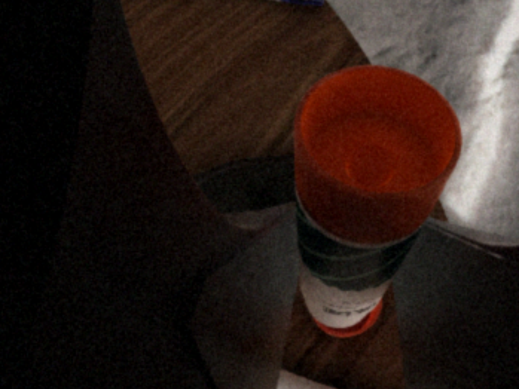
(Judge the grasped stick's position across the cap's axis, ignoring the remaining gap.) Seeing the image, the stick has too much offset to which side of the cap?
The left
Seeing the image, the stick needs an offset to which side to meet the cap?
The right
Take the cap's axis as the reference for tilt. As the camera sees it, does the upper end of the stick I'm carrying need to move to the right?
No
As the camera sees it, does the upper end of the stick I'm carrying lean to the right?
Yes
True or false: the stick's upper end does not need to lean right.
true
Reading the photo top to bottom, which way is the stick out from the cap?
Toward the top
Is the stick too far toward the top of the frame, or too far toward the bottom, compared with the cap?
Too far toward the top
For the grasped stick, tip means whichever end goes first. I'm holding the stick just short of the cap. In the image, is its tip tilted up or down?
Down
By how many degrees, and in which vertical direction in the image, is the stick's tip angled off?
8° down
